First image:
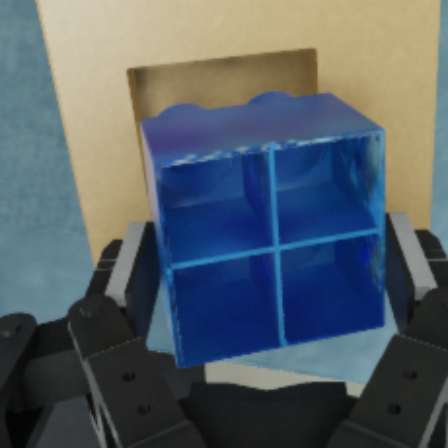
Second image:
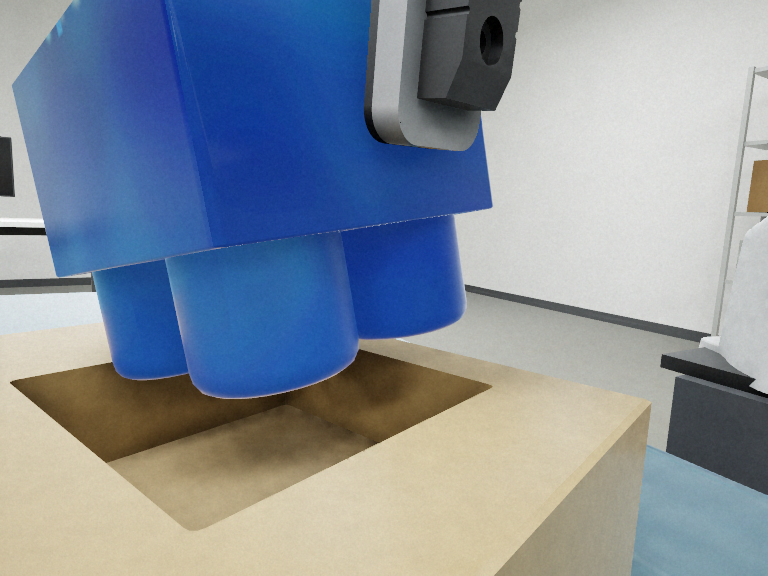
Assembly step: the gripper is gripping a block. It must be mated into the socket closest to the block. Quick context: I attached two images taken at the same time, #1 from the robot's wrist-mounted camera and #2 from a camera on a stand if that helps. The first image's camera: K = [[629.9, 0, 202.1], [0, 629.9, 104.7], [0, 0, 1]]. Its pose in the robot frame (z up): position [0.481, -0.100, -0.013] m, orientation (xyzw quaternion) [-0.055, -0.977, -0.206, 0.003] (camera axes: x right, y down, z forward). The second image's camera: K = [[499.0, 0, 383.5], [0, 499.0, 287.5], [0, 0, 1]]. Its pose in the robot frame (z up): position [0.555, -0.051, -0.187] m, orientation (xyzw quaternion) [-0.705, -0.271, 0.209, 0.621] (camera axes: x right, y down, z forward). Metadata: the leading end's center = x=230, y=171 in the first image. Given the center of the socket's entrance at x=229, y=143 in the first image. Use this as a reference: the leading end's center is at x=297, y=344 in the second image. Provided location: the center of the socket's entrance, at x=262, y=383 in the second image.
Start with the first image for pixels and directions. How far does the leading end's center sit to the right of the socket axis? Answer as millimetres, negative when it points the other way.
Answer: -1.1
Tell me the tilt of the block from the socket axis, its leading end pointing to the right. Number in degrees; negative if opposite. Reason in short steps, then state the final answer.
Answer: Leading end at x=230, y=171
50 mm back along its center line: x=269, y=236
If it were straight, that would be at x=242, y=256
The difference has a component of 29.7 px to the right
At about 3.43 px/mm, that's 29.7 / 3.43 = 8.7 mm
Its rear end leans asin(8.7 / 50) = 10° that way, so its leading end points to the left
So: -10
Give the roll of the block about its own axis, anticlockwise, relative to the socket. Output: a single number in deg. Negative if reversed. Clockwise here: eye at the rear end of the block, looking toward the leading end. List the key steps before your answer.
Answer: Across its leading end, its midline runs from x=152, y=183 to x=305, y=159
Matched to the socket, that would run from x=153, y=186 to x=305, y=157
So it's rolled about 2° clockwise
So: -2
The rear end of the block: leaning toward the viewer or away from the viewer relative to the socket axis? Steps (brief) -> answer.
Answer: Leading end at x=230, y=171
50 mm back along its center line: x=269, y=236
If it were straight, that would be at x=242, y=256
The difference has a component of 14.2 px toward the viewer
At about 2.82 px/mm, that's 14.2 / 2.82 = 5.0 mm
Its rear end leans asin(5.0 / 50) = 6° that way, so its leading end points away from the viewer
So: toward
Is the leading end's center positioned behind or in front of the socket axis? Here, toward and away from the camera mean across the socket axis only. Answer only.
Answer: behind
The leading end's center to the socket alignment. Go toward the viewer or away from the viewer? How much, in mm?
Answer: toward, 8.1 mm
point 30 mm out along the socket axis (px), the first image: x=235, y=185
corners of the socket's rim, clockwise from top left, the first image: x=125, y=68, x=316, y=47, x=322, y=210, x=152, y=228
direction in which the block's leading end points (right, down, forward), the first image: [-0.18, -0.28, 0.94]
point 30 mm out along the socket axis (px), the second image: x=263, y=231
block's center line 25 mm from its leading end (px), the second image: x=275, y=225
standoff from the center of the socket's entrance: 6.7 mm
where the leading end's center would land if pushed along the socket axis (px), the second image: x=297, y=375
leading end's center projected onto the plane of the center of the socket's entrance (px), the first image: x=229, y=162
